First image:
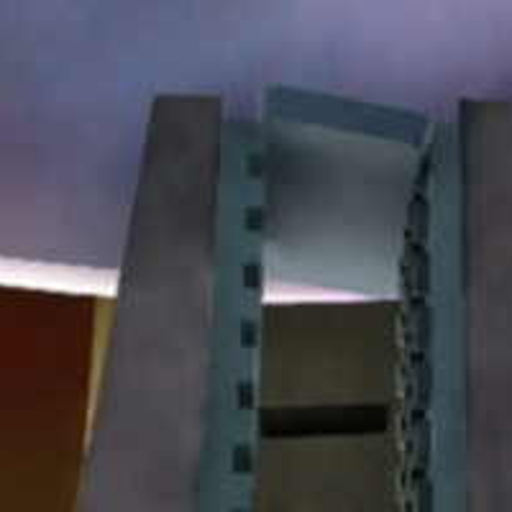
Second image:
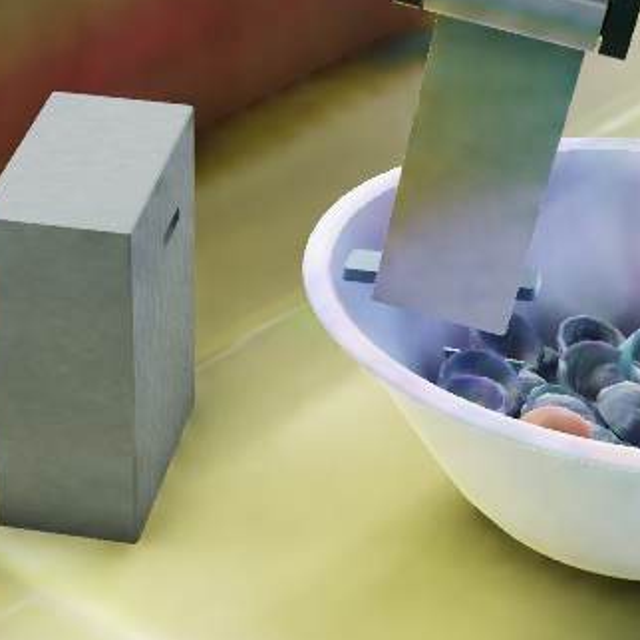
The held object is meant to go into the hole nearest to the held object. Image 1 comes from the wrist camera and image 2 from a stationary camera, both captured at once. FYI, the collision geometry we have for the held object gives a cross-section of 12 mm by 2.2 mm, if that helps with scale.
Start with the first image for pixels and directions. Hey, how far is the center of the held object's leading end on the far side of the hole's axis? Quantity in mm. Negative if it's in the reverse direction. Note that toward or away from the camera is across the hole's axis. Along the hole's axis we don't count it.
3.2

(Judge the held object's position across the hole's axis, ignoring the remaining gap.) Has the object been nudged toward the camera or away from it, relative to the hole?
Away from it

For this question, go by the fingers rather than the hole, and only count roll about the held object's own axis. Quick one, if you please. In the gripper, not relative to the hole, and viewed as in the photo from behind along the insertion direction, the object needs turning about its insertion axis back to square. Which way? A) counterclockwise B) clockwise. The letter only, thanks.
A

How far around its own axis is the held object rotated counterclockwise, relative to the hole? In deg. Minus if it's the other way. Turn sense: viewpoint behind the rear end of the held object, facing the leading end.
-12.5

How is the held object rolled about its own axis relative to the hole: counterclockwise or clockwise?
clockwise

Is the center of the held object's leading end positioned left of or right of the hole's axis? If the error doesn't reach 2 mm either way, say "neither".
neither

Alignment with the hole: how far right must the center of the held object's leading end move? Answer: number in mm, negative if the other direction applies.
0.0

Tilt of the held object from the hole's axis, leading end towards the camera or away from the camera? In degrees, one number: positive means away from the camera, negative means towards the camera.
1.0
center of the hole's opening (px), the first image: (324, 420)
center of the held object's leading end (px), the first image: (327, 277)
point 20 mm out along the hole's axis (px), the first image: (325, 358)
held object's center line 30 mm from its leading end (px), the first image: (341, 138)
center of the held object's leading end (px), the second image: (345, 263)
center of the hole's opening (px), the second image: (171, 228)
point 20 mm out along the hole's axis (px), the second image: (280, 240)
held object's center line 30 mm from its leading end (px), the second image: (514, 282)
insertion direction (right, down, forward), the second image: [-0.98, -0.12, 0.17]
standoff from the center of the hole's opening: 31.9 mm
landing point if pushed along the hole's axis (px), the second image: (171, 243)
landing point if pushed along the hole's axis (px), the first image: (325, 388)

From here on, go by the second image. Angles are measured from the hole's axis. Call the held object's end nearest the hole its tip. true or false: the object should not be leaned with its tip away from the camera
true

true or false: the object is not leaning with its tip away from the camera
false
